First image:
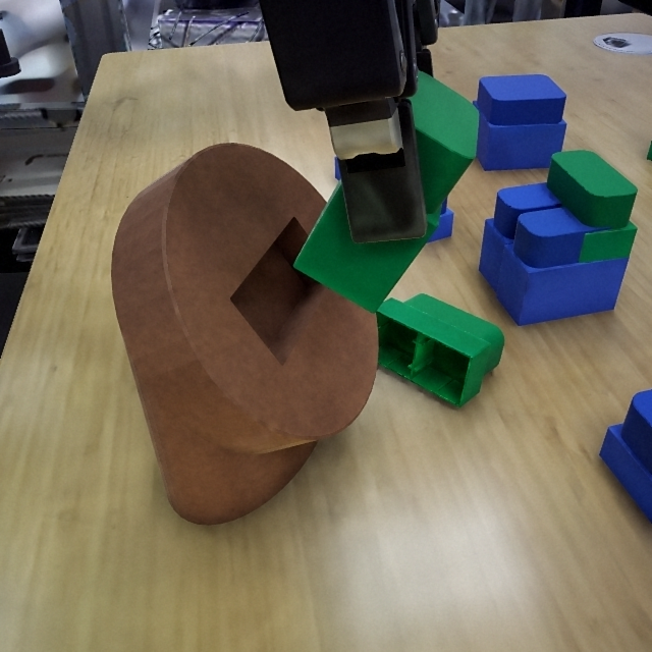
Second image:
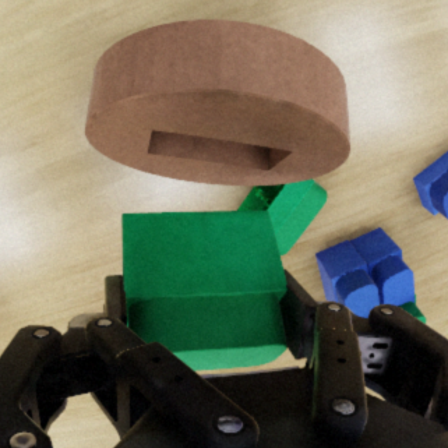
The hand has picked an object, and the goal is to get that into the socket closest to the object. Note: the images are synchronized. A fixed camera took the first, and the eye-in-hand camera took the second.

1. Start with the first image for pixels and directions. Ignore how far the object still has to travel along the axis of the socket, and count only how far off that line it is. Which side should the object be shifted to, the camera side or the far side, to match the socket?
The far side, 11.3 mm.

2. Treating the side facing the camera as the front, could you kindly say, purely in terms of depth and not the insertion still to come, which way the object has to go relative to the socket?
Toward the back

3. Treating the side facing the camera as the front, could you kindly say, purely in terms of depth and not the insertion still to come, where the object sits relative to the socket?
In front of it

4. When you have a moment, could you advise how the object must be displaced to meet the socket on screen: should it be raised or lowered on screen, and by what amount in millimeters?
Lowered, 3.5 mm

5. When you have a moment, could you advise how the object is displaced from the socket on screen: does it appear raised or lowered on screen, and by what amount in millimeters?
Raised, 3.5 mm

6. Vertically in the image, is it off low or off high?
High

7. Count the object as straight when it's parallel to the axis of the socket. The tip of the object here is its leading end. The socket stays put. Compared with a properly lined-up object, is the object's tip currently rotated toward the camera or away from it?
The tip is rotated 2° away from the camera.

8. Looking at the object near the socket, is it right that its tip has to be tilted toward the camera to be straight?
Yes

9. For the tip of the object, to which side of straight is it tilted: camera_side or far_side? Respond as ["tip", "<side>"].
["tip", "far_side"]

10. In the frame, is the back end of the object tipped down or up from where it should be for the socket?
up

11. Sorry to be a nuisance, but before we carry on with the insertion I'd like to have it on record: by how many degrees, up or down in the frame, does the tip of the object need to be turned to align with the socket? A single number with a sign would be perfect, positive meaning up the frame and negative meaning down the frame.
+28°

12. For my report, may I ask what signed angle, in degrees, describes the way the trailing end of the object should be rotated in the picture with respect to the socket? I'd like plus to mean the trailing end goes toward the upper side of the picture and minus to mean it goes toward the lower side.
-28°

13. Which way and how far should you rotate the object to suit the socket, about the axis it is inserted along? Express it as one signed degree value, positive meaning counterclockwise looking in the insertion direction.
-2°

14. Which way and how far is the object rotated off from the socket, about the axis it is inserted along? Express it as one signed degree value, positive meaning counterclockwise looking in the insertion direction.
+2°

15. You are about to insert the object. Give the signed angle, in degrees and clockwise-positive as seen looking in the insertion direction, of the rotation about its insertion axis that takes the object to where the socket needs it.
+2°
